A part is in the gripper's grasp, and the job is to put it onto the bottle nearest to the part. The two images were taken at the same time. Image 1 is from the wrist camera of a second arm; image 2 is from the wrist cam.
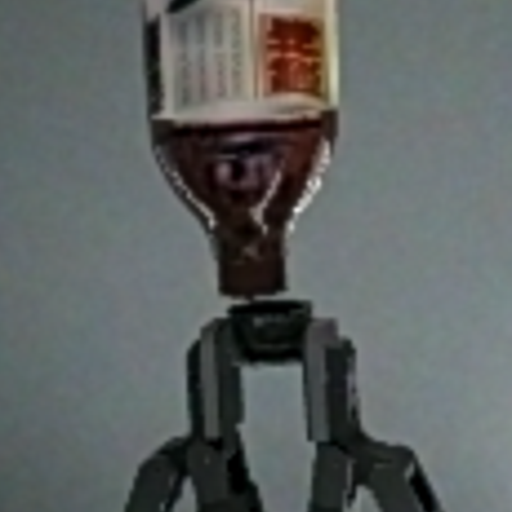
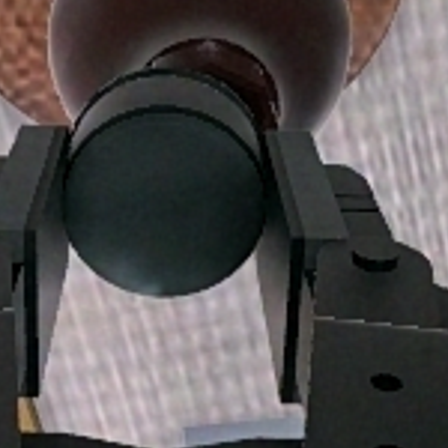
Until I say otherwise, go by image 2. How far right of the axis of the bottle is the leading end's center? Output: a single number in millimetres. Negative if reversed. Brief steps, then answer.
Leading end at [165, 159], bottle at [206, 135]
Gap along the axis ≈ 4.9 mm
Pushed straight on, it lands at [165, 147]
Its miss has a component of 40.6 px left
Scale that way ≈ 6.43 px/mm
Offset = 40.6 / 6.43 = 6.3 mm
=> -6.3

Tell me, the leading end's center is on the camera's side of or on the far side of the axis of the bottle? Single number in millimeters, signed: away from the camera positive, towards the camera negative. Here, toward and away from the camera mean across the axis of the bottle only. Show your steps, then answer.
Image 2: leading end at [165, 159], bottle at [206, 135]
Image 1: leading end at [269, 307], bottle at [252, 292]
Let g be the gap along the axis, d the offset away from image 2's camera, and s the offset to the right in image 2
s ≈ -6.3 mm
In image 2 it looks 3.1 mm out along the axis: 0.35 g + 0.94 d + 0.05 s = 3.1
In image 1 it looks 5.6 mm out along the axis: 0.98 g + 0.18 d - 0.07 s = 5.6
Solving: g = 4.9 mm, d = 1.8 mm
=> 1.8
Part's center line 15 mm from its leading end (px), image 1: [272, 351]
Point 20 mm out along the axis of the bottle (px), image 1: [256, 349]
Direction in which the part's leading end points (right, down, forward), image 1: [-0.03, -0.97, -0.24]
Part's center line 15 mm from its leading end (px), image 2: [163, 200]
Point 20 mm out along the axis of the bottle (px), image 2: [209, 186]
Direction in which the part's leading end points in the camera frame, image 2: [0.02, -0.31, 0.95]
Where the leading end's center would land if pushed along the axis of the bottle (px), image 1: [268, 293]
